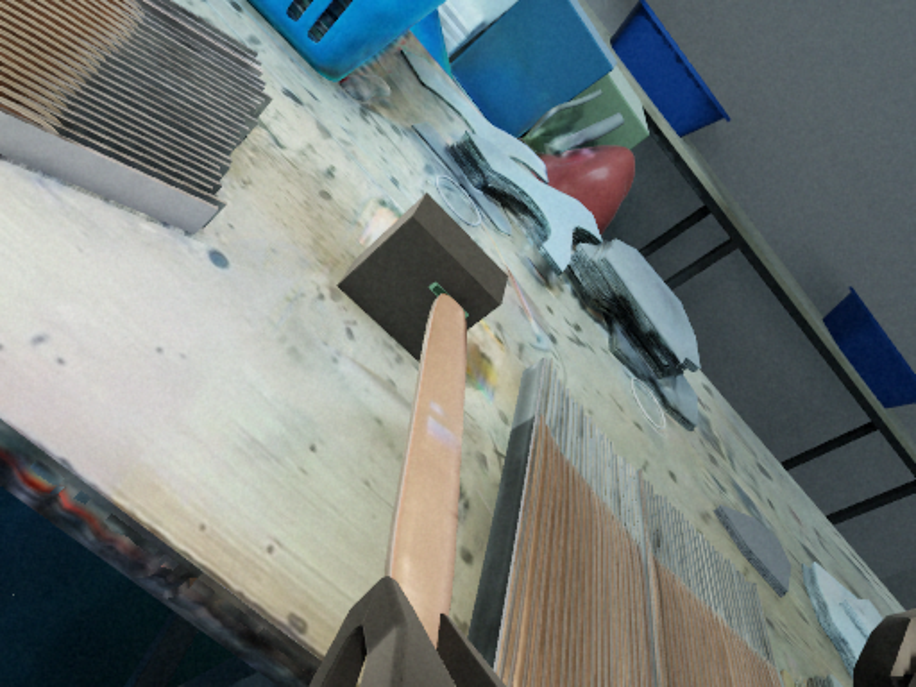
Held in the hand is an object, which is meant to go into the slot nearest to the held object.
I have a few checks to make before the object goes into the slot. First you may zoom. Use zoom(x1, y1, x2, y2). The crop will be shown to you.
zoom(370, 250, 550, 430)
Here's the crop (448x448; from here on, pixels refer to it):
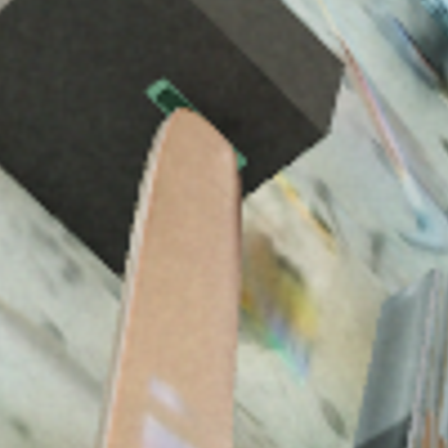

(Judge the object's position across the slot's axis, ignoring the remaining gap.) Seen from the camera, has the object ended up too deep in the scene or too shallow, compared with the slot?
Too shallow

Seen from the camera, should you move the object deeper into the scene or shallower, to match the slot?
Deeper

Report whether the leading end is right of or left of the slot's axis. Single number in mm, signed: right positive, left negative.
1

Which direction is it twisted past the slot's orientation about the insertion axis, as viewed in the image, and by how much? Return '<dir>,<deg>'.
counterclockwise,5

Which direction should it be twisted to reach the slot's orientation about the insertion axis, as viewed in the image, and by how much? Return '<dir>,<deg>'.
clockwise,5

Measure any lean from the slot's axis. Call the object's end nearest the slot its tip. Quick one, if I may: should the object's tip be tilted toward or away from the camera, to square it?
Toward

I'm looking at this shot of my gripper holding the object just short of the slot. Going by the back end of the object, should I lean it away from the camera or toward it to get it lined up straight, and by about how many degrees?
Away from the camera, 6°

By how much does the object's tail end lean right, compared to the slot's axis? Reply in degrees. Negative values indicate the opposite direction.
6

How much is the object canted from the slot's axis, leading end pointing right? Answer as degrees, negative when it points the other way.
-6

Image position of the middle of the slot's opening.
(197,127)

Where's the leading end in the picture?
(202,127)

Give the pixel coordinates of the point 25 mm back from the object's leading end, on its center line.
(196,185)

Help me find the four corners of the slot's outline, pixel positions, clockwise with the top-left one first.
(153,97), (168,85), (240,156), (225,167)

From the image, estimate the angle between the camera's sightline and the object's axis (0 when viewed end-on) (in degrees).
25

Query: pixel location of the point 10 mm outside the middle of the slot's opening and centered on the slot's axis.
(188,151)

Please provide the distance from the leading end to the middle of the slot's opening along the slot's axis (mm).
7

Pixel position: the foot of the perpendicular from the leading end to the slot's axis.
(191,143)

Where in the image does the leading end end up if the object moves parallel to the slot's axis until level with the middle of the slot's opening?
(208,112)

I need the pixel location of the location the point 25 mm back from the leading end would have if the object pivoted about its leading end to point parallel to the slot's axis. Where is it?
(178,192)

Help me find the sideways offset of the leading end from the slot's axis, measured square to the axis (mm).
4
